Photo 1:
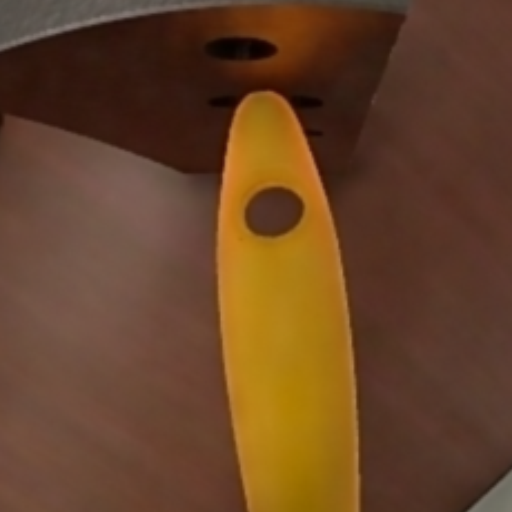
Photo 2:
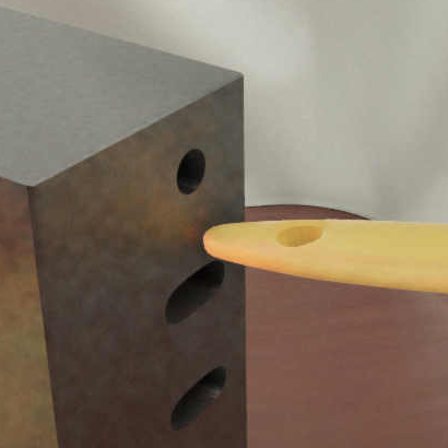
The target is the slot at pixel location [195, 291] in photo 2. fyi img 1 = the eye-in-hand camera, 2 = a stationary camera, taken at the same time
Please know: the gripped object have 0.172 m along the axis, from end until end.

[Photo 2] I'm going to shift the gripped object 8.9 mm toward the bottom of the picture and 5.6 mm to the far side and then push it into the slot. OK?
Not yet. Tilt the gripped object's back end 12.9° toward the bottom of the picture and 2.0° to the near side, pivoting on its leading end. Then make that move, and slide it straight in.
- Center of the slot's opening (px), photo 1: x=264, y=101
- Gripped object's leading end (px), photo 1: x=261, y=93
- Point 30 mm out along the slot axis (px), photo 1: x=253, y=286
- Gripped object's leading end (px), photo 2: x=205, y=239
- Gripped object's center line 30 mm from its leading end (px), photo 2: x=374, y=252
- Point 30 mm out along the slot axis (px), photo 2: x=347, y=345
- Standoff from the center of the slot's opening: 1.8 mm
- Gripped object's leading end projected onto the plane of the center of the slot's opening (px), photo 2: x=196, y=236
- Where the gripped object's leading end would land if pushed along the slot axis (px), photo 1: x=262, y=81
